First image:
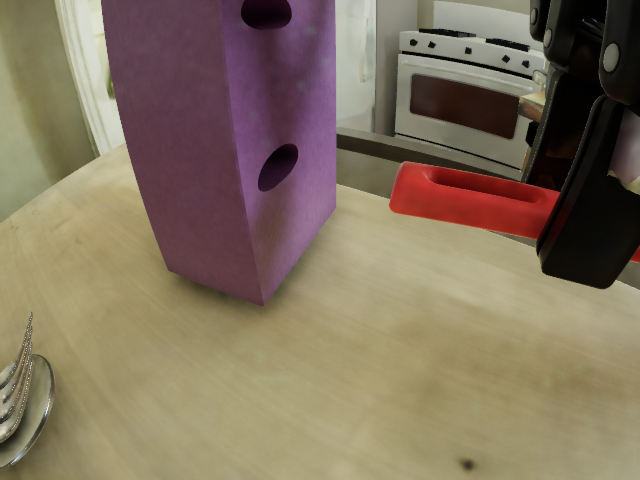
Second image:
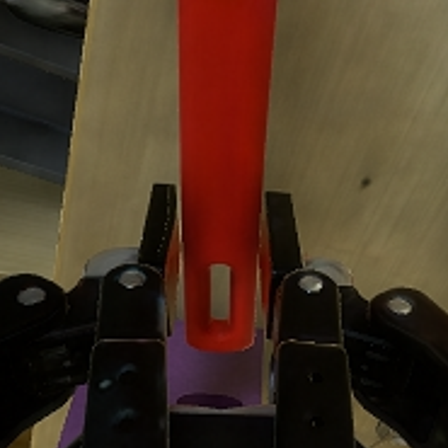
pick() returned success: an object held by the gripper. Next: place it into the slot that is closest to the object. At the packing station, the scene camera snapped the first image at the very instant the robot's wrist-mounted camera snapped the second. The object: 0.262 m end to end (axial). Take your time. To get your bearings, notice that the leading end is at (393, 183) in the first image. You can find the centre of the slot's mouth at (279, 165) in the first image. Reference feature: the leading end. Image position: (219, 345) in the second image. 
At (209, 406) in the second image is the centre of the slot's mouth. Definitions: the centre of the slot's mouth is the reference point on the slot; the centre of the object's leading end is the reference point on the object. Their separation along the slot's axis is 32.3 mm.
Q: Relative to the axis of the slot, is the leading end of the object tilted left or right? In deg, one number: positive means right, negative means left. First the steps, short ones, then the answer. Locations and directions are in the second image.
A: Leading end at (219, 345)
50 mm back along its center line: (223, 218)
If it were straight, that would be at (234, 219)
The difference has a component of 11.0 px left
At about 3.79 px/mm, that's 11.0 / 3.79 = 2.9 mm
Its rear end leans asin(2.9 / 50) = 3° that way, so its leading end points right
Final answer: 3

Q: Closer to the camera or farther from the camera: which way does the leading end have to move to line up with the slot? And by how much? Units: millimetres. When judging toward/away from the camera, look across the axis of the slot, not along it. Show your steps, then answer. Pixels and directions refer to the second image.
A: The second image: leading end at (219, 345), slot at (209, 406)
The first image: leading end at (393, 183), slot at (279, 165)
Let g be the gap along the axis, d the offset away from the second image's camera, and s the offset to the right in the second image
s ≈ 0.8 mm
In the second image it looks 18.8 mm out along the axis: 0.59 g + 0.81 d = 18.8
In the first image it looks 27.9 mm out along the axis: 0.88 g + 0.21 d - 0.43 s = 27.9
Solving: g = 32.1 mm, d = -0.2 mm
Final answer: 0.2 mm farther

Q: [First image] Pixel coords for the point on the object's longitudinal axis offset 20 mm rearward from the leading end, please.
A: (472, 197)

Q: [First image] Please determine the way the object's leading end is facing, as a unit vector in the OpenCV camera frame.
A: [-0.94, -0.18, 0.28]

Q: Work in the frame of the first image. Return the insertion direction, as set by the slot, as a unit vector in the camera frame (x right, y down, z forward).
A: [-0.92, -0.22, 0.33]

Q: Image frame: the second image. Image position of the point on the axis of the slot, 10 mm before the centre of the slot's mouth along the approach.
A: (211, 388)

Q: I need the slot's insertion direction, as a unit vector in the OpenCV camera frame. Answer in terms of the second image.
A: [-0.16, 0.76, 0.62]

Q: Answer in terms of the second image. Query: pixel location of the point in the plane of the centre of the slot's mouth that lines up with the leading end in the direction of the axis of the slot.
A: (212, 407)

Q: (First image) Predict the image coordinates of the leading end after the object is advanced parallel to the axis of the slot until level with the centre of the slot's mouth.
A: (278, 164)
